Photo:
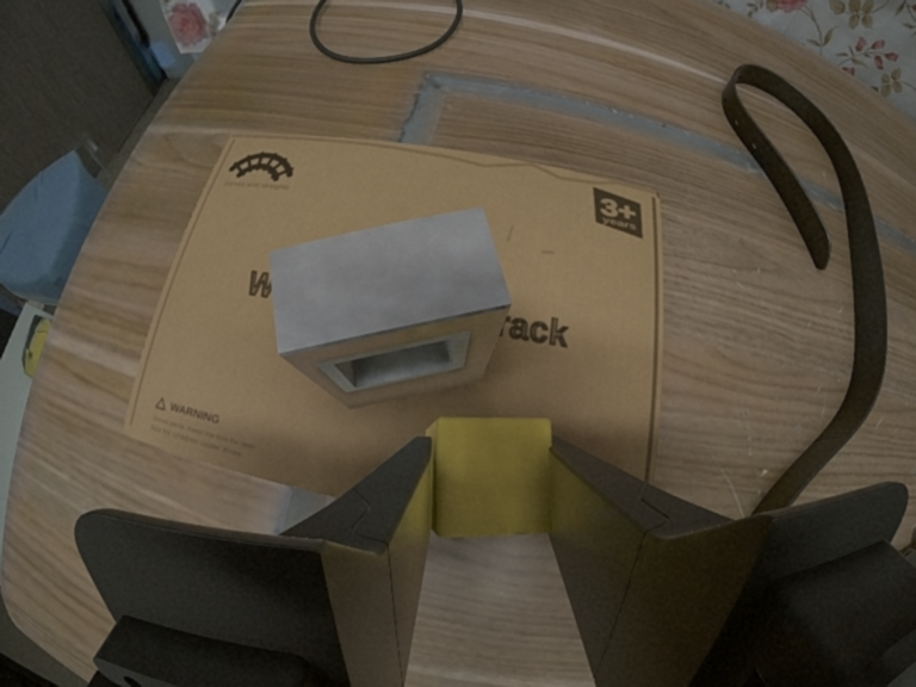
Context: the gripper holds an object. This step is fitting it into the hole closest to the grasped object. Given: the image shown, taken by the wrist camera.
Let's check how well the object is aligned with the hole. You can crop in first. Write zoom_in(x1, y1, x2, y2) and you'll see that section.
zoom_in(180, 190, 630, 640)
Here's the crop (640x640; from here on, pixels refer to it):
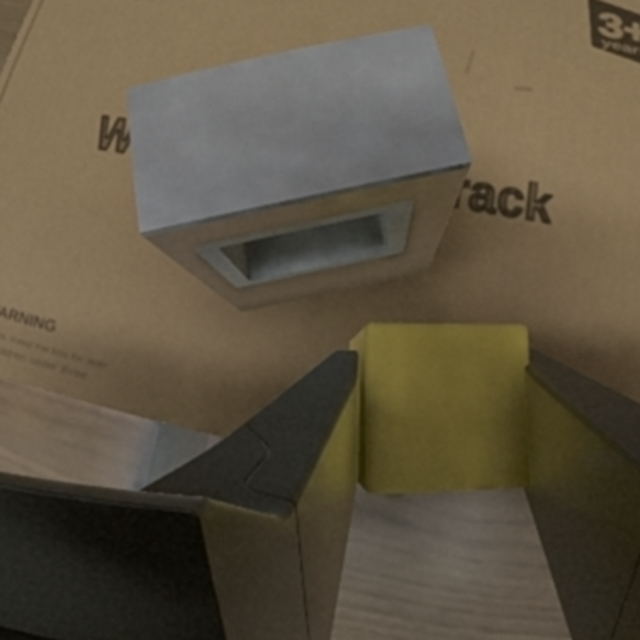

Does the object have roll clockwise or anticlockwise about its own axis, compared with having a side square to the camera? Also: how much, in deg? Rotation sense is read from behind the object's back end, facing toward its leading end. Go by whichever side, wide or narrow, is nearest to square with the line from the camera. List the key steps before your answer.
Across its leading end, its midline runs from (356, 331) to (503, 332)
Square to the camera, that would run from (356, 332) to (506, 330)
So it's rolled about 13° clockwise
=> 13° clockwise

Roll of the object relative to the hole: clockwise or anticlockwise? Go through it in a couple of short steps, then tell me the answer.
Across its leading end, its midline runs from (356, 331) to (503, 332)
Matched to the hole, that would run from (356, 332) to (505, 331)
So it's rolled about 7° clockwise
=> clockwise

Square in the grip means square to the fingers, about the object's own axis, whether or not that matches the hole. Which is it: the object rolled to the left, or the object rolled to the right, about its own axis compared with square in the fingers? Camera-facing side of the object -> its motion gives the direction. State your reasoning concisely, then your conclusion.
Across its leading end, its midline runs from (356, 331) to (503, 332)
Square in the fingers, that would run from (356, 332) to (505, 331)
So it's rolled about 8° to the right
=> right

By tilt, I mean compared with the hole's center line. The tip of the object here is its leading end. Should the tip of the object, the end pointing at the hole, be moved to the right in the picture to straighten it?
No
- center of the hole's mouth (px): (312, 250)
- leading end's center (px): (431, 332)
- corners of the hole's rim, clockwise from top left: (217, 247), (391, 210), (387, 251), (249, 281)
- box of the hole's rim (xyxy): [217, 210, 391, 281]
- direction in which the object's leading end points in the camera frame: [0.00, -0.96, 0.28]
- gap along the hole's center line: 18.3 mm
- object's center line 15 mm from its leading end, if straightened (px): (452, 418)
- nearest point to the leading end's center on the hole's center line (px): (334, 354)
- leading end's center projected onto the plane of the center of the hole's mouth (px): (406, 230)
